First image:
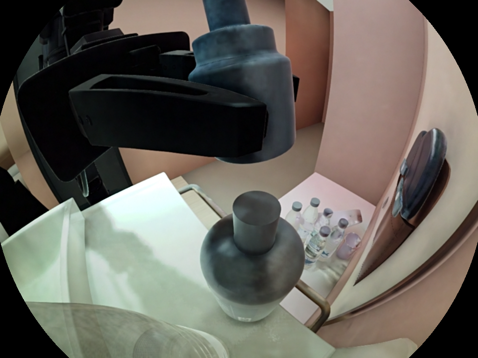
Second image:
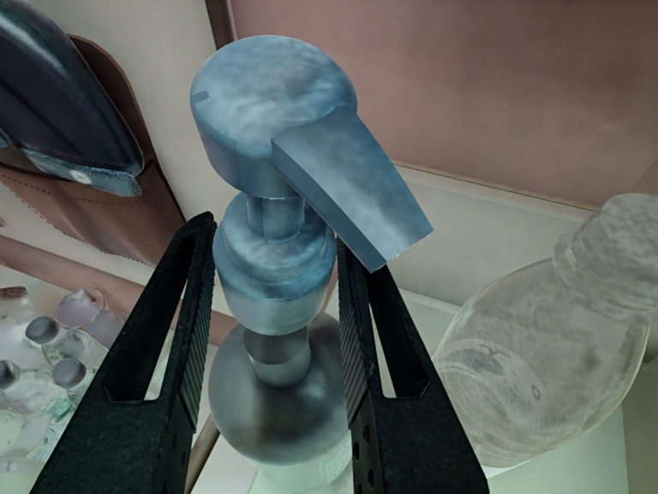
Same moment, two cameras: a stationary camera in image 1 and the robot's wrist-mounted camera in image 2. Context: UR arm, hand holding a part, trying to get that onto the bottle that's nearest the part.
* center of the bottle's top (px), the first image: (257, 206)
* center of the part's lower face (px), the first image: (252, 140)
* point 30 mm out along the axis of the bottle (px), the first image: (260, 149)
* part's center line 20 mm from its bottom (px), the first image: (241, 82)
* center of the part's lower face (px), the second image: (276, 287)
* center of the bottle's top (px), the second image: (275, 333)
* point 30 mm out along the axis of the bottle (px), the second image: (263, 292)
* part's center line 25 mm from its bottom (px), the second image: (276, 244)
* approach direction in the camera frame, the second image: [0.01, 0.60, 0.80]
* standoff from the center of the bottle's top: 35 mm
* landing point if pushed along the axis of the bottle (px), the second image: (287, 337)
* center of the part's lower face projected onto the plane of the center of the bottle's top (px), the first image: (250, 211)

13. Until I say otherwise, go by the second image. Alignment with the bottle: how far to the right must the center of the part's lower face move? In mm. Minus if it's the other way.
-4

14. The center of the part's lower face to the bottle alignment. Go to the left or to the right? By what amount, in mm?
4 mm left

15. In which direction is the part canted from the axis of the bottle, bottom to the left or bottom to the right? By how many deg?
5 degrees left

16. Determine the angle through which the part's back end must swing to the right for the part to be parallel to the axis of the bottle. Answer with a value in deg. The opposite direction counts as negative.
-5

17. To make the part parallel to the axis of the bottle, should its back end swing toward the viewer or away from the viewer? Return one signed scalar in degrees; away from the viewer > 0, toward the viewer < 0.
9

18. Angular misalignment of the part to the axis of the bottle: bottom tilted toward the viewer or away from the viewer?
away

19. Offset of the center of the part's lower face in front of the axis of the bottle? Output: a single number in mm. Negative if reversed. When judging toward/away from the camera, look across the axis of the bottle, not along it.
3

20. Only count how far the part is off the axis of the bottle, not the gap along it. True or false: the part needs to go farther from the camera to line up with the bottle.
True

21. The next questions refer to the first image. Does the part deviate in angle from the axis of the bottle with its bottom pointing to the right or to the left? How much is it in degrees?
9 degrees right

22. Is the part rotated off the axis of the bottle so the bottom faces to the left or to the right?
right

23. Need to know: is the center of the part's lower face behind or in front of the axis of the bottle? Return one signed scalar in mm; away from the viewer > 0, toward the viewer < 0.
-4

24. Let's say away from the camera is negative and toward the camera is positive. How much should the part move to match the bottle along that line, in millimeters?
-4 mm
